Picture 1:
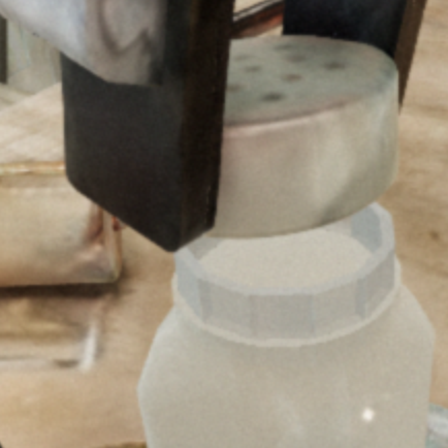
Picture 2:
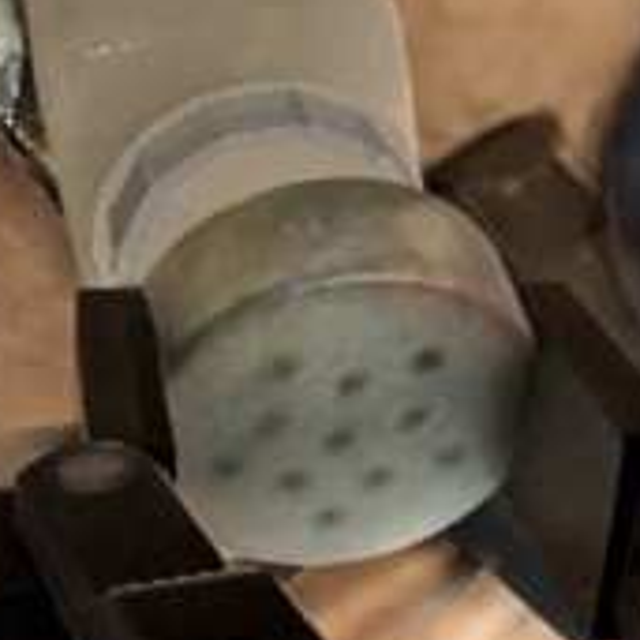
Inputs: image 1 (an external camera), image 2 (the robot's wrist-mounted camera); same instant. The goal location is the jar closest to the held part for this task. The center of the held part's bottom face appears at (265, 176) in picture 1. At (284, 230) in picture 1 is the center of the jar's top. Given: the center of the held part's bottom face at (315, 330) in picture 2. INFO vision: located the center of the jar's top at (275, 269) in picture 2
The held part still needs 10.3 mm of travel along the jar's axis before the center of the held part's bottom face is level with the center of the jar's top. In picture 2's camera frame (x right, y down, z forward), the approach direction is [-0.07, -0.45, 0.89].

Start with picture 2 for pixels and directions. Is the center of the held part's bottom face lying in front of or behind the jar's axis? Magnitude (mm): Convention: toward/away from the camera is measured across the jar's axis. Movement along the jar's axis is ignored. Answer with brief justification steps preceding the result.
Picture 2: leading end at (315, 330), jar at (275, 269)
Picture 1: leading end at (265, 176), jar at (284, 230)
Let g be the gap along the axis, d the offset away from picture 2's camera, and s the offset to the right in picture 2
s ≈ 1.9 mm
In picture 2 it looks 7.4 mm out along the axis: 0.57 g + 0.82 d - 0.01 s = 7.4
In picture 1 it looks 8.1 mm out along the axis: 0.85 g + 0.18 d - 0.5 s = 8.1
Solving: g = 10.2 mm, d = 1.9 mm
Answer: Behind, 1.9 mm
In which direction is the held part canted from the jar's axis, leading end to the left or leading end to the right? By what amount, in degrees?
Right, 3°
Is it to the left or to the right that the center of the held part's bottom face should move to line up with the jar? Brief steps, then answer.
Leading end at (315, 330), jar at (275, 269)
Gap along the axis ≈ 10.3 mm
Pushed straight on, it lands at (296, 277)
Its miss has a component of 17.5 px to the right
Scale that way ≈ 9.19 px/mm
Offset = 17.5 / 9.19 = 1.9 mm
Answer: Left
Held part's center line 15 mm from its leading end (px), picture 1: (254, 78)
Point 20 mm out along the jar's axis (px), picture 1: (279, 112)
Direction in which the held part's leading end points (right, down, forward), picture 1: [0.07, 0.82, 0.56]
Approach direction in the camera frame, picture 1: [0.02, 0.78, 0.62]
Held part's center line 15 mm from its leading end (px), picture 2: (341, 428)
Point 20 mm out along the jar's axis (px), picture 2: (312, 377)
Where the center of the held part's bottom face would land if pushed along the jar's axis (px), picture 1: (268, 234)
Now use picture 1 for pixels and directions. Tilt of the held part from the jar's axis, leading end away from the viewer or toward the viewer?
Toward
